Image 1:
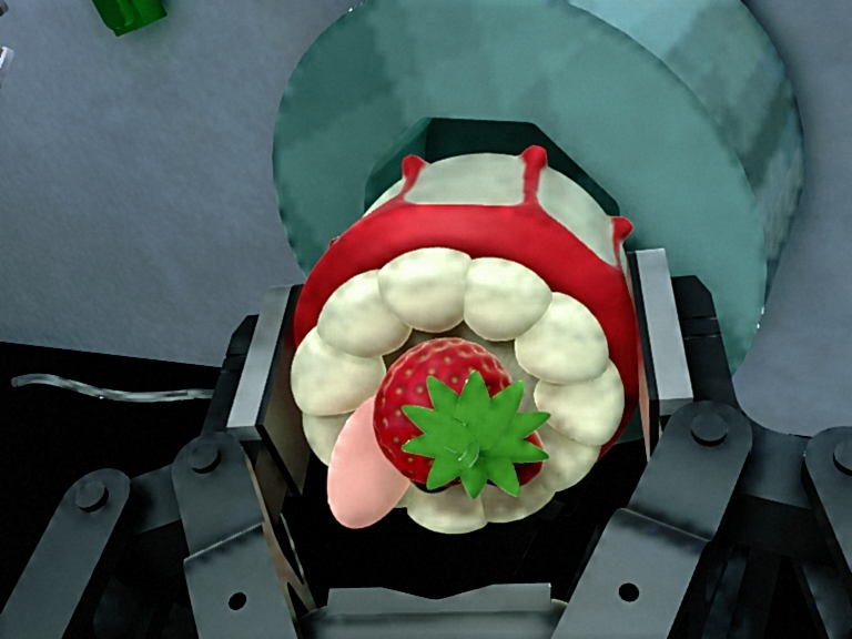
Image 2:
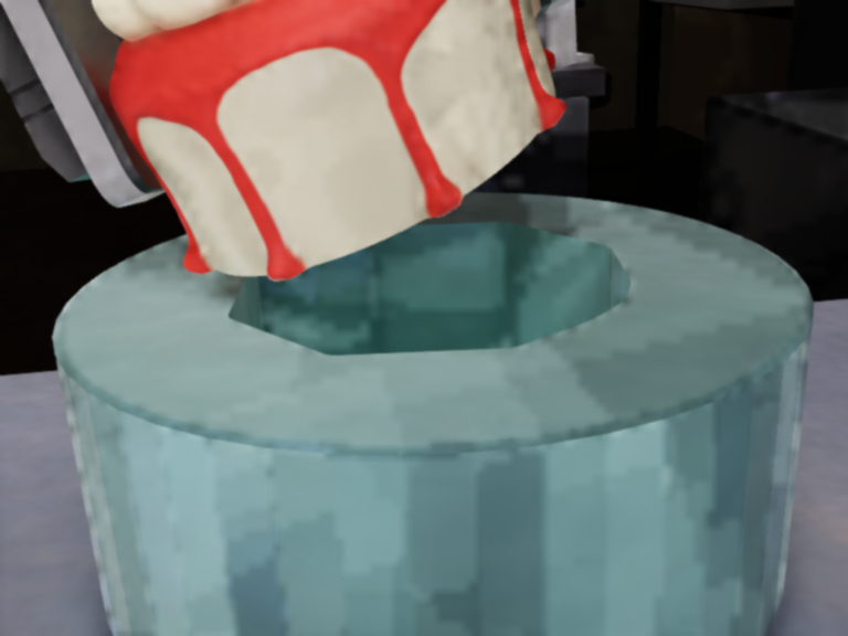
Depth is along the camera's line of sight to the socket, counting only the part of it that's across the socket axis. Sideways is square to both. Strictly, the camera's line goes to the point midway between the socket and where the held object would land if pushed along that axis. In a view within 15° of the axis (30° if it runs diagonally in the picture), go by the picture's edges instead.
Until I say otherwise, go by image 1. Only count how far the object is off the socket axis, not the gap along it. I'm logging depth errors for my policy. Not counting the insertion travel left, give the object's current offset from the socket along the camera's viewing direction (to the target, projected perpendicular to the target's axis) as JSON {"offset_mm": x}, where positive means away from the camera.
{"offset_mm": -6.2}
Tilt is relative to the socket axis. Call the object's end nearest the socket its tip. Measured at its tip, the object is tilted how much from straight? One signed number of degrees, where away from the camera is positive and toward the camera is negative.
+19°
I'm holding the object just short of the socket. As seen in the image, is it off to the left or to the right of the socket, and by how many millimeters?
To the right, 5.1 mm
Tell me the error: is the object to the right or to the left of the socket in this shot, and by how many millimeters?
To the right, 5.1 millimeters
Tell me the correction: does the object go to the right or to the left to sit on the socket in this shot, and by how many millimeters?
To the left, 5.1 millimeters
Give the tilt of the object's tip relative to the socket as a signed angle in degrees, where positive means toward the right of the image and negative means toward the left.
-11°
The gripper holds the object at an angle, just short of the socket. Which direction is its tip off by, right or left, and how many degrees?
Left, 11 degrees
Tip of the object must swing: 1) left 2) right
2
